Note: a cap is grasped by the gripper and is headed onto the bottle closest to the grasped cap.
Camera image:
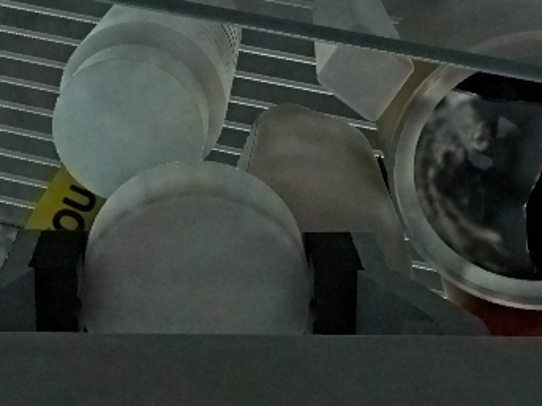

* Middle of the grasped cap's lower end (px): (194, 259)

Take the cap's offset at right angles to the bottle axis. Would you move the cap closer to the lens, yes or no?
Yes
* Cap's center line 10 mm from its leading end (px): (195, 288)
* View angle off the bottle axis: 27.4°
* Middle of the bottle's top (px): (126, 132)

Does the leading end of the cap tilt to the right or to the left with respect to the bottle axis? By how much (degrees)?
Left, 7.4°

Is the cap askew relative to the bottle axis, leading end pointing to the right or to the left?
Left
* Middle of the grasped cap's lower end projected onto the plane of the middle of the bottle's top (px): (211, 179)
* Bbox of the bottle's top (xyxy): [51, 58, 203, 203]
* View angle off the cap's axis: 34.0°
